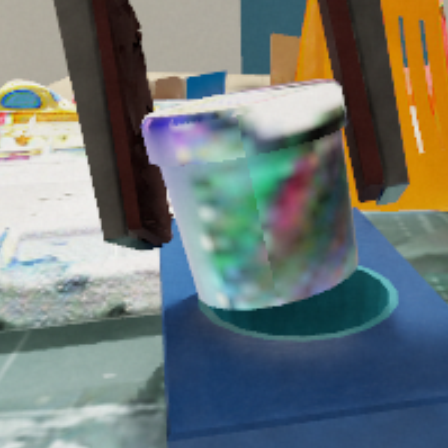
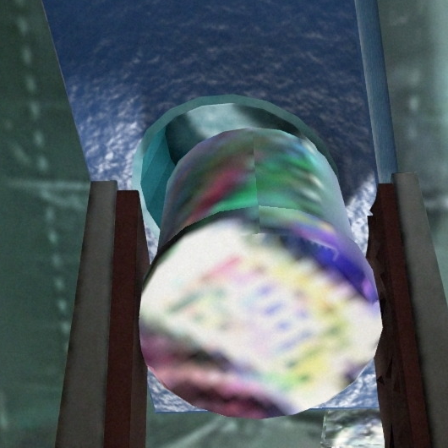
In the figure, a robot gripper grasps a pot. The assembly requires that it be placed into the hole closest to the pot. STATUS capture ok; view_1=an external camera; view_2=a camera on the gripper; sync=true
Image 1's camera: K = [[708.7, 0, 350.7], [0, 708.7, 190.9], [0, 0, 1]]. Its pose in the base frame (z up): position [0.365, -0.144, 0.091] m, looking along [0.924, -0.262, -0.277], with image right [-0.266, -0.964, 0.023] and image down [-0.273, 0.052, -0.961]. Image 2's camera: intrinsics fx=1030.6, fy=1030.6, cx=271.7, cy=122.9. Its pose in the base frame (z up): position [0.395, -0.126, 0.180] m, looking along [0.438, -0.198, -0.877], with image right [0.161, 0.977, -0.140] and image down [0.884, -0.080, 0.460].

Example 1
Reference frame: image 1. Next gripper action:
Tilt the pot's tail end 11 degrees right and 3 degrees towards the camera, pivoting on its leading end. Shift the pot 3.4 mm right. Then slide it straight in.
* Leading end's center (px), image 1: (279, 274)
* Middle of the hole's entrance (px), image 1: (299, 293)
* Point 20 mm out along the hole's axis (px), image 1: (299, 183)
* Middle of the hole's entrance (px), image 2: (235, 190)
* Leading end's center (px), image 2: (252, 202)
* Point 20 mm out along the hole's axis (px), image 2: (211, 261)
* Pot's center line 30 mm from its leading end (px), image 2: (260, 331)
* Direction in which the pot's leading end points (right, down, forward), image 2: [-0.05, -0.51, 0.86]
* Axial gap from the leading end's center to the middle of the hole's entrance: 3.8 mm
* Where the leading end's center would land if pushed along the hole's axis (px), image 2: (256, 190)
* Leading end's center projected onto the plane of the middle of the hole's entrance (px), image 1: (279, 294)
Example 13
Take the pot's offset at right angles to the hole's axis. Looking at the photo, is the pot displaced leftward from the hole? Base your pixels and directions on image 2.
No
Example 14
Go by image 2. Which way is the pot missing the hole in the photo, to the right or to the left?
It's missing it to the right.
